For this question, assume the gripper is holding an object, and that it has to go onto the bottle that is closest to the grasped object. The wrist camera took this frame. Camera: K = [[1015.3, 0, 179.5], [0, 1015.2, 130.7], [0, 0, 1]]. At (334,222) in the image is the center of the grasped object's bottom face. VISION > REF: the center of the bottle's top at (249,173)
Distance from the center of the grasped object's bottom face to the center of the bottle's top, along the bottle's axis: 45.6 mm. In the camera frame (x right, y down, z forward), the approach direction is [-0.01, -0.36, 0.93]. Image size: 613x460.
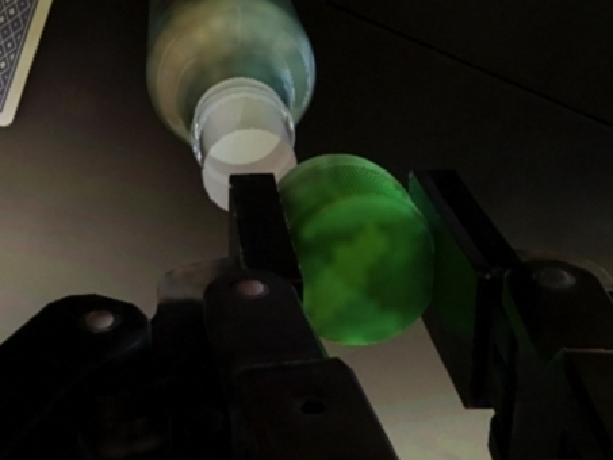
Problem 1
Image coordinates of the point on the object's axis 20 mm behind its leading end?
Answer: (356,266)
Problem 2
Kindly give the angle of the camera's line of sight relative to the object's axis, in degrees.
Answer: 22°
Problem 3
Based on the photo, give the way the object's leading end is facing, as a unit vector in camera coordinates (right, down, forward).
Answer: [-0.02, -0.24, 0.97]
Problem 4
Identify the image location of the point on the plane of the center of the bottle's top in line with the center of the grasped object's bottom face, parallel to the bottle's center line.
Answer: (301,128)
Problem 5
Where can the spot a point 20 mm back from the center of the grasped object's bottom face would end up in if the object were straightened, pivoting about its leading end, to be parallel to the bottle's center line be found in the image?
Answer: (354,280)
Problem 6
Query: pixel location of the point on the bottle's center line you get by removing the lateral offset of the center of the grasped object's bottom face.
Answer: (269,276)
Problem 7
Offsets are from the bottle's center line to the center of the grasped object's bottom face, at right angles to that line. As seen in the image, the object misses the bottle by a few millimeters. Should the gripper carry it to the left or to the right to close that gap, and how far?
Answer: To the left, 13 mm
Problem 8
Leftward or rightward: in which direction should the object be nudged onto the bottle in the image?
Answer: Leftward
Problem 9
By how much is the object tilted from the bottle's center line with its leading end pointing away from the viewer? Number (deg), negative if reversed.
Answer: 7
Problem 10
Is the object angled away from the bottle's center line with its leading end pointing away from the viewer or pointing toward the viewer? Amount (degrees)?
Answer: Away, 7°
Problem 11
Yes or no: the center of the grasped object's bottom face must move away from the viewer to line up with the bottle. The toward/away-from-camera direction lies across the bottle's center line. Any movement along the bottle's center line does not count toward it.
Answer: Yes
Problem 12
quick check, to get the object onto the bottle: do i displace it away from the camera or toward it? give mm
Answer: away from the camera, 7 mm
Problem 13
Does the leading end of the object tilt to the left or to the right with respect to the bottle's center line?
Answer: Left
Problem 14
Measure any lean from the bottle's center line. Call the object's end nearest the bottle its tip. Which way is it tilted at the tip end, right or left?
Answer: left
